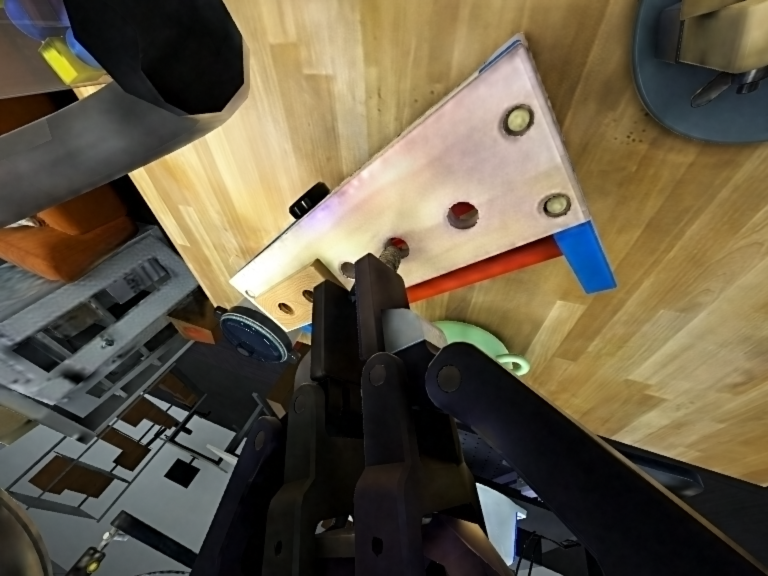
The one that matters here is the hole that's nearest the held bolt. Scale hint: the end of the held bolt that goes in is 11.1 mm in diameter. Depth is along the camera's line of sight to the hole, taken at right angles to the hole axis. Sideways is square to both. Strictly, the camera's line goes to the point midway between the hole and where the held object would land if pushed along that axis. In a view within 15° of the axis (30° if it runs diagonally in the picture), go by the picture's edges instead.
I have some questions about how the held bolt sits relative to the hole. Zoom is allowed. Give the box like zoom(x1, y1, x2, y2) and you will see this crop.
zoom(350, 210, 450, 310)
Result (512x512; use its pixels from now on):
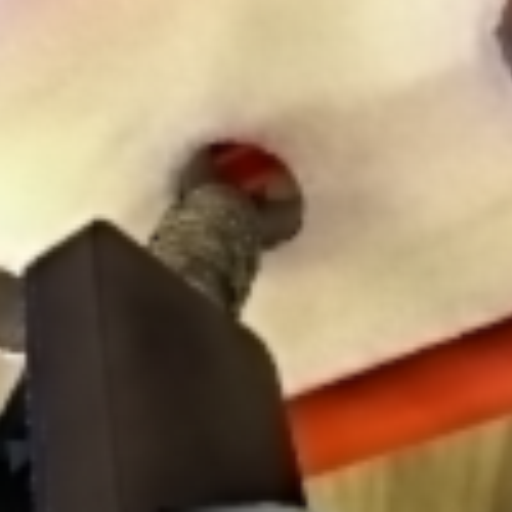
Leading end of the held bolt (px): [222, 216]
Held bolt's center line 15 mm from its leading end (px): [195, 274]
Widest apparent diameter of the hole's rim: 128 px
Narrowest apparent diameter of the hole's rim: 101 px
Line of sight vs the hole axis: 39°
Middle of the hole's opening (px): [239, 197]

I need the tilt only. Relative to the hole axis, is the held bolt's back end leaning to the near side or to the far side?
Near side
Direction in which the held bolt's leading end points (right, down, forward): [0.21, -0.49, 0.85]
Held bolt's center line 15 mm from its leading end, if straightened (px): [176, 300]
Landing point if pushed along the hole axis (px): [234, 194]
